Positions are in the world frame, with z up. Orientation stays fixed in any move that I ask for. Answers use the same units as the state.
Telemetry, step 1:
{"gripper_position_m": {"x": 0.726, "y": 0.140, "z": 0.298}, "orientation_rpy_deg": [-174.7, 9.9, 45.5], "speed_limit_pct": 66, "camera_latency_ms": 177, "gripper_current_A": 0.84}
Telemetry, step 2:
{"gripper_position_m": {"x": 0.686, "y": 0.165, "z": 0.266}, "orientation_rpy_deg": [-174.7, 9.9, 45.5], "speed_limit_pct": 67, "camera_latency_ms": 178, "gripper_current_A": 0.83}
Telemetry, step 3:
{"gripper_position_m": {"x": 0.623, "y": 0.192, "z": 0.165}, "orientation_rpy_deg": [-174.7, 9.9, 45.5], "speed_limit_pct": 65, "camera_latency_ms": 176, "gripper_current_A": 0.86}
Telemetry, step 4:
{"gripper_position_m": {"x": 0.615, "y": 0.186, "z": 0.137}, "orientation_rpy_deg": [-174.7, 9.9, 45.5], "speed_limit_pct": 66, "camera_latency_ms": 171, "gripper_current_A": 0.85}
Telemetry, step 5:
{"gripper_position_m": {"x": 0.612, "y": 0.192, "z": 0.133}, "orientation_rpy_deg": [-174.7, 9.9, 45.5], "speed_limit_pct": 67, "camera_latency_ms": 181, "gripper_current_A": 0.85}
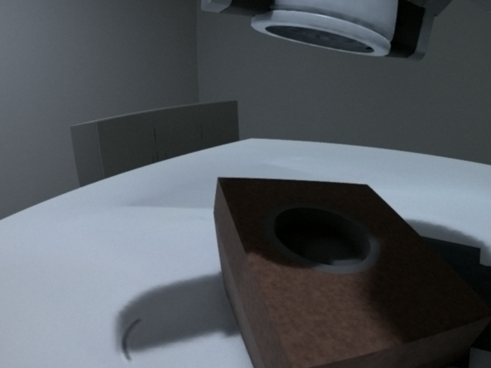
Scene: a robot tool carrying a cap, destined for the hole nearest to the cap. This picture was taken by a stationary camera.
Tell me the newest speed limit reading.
67%
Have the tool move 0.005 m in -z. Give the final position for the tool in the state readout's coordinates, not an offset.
{"x": 0.612, "y": 0.192, "z": 0.128}
